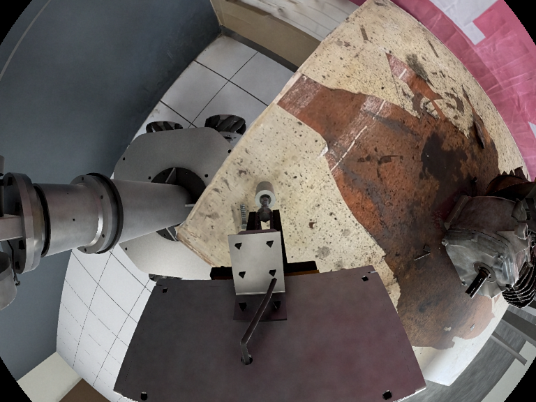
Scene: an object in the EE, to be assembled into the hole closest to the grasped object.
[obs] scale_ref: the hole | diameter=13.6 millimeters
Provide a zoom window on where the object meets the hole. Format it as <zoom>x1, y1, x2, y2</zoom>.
<zoom>210, 150, 310, 250</zoom>
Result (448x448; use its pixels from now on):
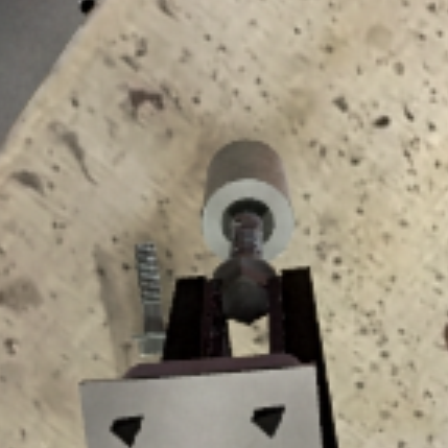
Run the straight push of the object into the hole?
No. Tilt the object's rear end 7.8° to the near side, pivoting on its leading end. Then push it straight in.
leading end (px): (246, 225)
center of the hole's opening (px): (247, 223)
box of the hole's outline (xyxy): [220, 197, 274, 249]
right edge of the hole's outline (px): (274, 223)
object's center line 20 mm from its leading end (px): (245, 264)
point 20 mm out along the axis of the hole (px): (248, 250)
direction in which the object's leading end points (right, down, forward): [0.00, -0.45, 0.90]
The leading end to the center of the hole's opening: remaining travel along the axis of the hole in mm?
Can't tell exactly at this size: roughly 0 to 22 mm. A closer look would settle it.
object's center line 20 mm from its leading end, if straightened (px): (247, 253)
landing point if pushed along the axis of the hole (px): (246, 222)
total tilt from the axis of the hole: 7.9°
